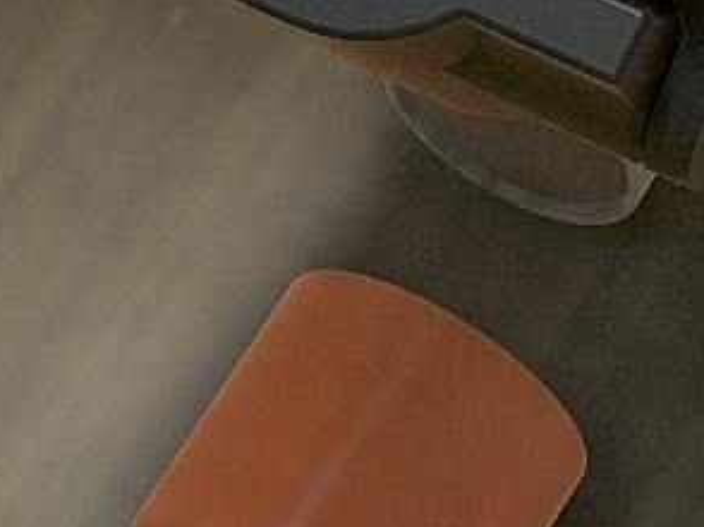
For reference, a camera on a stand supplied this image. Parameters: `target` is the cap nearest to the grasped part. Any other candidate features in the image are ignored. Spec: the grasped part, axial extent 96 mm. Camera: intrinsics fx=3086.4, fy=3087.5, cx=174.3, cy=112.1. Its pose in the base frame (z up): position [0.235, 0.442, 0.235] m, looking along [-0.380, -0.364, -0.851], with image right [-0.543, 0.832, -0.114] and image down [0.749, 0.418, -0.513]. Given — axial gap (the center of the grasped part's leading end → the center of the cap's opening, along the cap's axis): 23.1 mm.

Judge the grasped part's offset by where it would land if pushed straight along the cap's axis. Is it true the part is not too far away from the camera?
No
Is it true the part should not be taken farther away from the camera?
Yes
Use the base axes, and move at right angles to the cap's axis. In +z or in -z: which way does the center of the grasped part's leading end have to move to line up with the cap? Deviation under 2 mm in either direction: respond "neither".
neither
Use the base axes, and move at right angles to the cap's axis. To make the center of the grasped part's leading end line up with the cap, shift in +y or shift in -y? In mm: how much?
+y, 6.9 mm
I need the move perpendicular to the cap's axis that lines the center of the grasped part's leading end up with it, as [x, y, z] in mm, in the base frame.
[0.0, 6.9, 1.1]
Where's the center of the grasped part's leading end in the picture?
[506, 131]
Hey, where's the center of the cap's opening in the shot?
[435, 379]
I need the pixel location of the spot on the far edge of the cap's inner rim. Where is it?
[403, 425]
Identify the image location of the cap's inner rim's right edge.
[572, 470]
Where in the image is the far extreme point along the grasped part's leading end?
[474, 183]
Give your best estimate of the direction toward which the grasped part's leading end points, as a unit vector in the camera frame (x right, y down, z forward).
[-0.53, 0.75, -0.38]
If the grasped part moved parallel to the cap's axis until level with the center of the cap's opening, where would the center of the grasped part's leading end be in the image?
[362, 347]
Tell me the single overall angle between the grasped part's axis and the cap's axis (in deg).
1°
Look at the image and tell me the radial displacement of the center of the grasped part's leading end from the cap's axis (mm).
7.0 mm
